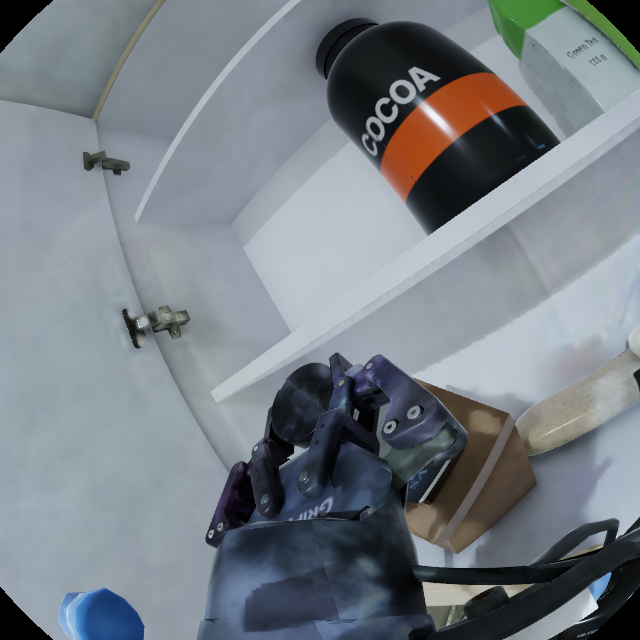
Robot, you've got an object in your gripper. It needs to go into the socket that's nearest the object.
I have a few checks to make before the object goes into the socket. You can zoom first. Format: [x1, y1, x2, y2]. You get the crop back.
[250, 320, 510, 580]
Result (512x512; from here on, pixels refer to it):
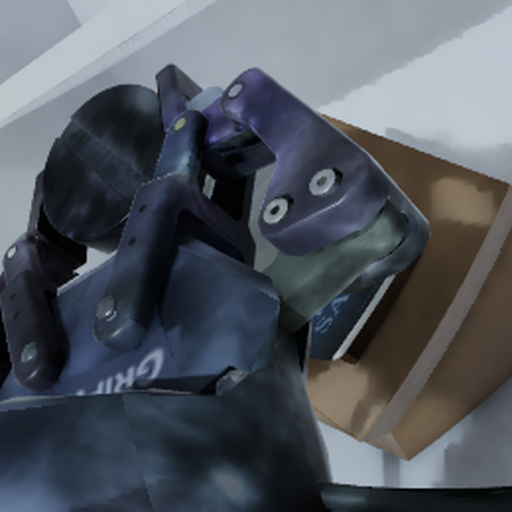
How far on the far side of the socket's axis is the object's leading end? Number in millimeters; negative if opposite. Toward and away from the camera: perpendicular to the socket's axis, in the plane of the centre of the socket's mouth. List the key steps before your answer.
Leading end at (325, 271), socket at (336, 274)
Gap along the axis ≈ 5.8 mm
Pushed straight in, it lands at (329, 272)
Its miss has a component of 6.9 px further from the camera
Scale that way ≈ 1.63 px/mm
Offset = 6.9 / 1.63 = 4.2 mm
Answer: 4.2
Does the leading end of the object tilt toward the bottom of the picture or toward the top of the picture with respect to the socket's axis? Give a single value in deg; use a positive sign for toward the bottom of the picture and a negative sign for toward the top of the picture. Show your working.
Leading end at (325, 271)
50 mm back along its center line: (281, 249)
If it were straight, that would be at (279, 255)
The difference has a component of 6.4 px toward the top of the picture
At about 2.15 px/mm, that's 6.4 / 2.15 = 3.0 mm
Its tail end leans asin(3.0 / 50) = 3° that way, so its leading end points toward the bottom of the picture
Answer: 3
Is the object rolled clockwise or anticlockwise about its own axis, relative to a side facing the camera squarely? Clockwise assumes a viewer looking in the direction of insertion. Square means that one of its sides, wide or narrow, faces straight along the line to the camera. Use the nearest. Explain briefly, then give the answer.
Across its leading end, its midline runs from (287, 327) to (361, 213)
Square to the camera, that would run from (291, 329) to (356, 211)
So it's rolled about 5° clockwise
Answer: Clockwise
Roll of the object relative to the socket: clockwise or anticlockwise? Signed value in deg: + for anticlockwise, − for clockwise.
-1
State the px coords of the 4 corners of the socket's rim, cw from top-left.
(318, 188), (428, 241), (353, 368), (253, 298)
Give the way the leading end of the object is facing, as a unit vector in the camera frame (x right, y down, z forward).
[0.65, 0.56, 0.52]
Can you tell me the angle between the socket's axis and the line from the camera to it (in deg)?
26
